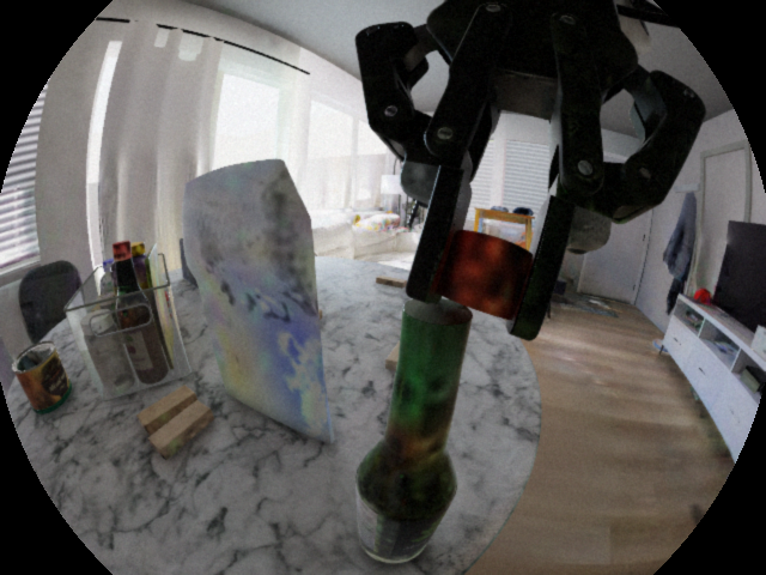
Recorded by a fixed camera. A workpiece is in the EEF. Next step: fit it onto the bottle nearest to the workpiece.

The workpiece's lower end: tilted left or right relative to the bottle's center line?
left
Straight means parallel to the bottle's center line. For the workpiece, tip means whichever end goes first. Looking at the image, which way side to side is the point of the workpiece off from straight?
Left
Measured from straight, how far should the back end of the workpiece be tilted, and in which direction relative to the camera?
15°, toward the camera
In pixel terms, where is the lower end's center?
[475, 305]
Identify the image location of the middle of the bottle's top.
[437, 309]
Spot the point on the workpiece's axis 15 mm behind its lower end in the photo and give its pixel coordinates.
[491, 255]
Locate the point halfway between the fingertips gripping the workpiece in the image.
[471, 315]
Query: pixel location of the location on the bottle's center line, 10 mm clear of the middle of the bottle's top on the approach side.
[442, 277]
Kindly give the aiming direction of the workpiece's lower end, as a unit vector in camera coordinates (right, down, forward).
[-0.29, 0.95, 0.13]
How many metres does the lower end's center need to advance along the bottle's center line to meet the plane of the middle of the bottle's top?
0.0039 m
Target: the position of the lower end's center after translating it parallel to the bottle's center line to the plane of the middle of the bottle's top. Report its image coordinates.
[473, 317]
